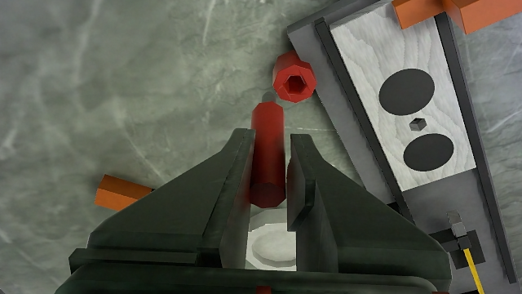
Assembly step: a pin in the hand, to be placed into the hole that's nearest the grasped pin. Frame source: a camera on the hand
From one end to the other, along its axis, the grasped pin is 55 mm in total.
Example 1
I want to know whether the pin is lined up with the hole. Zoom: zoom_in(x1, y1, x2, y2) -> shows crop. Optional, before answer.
zoom_in(200, 30, 320, 150)
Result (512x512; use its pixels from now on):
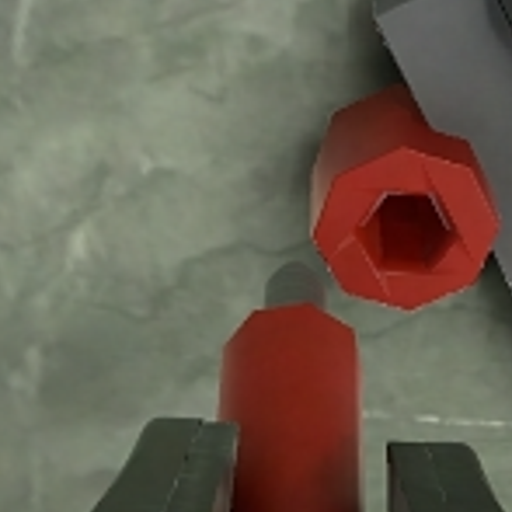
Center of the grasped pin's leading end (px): (295, 275)
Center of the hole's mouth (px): (405, 232)
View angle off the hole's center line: 29.7°
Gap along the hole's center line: 1.3 cm
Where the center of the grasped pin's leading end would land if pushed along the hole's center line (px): (297, 209)

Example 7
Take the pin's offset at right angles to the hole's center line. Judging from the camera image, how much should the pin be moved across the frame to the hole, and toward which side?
11 mm toward the right

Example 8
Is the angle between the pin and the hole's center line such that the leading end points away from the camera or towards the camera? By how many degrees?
4.0° towards

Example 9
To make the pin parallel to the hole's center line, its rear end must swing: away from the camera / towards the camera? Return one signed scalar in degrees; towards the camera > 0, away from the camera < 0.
4.0

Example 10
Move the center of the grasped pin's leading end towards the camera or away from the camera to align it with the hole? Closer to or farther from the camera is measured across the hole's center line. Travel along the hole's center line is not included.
Away

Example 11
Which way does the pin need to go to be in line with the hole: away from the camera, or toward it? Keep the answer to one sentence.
It needs to go away from the camera.
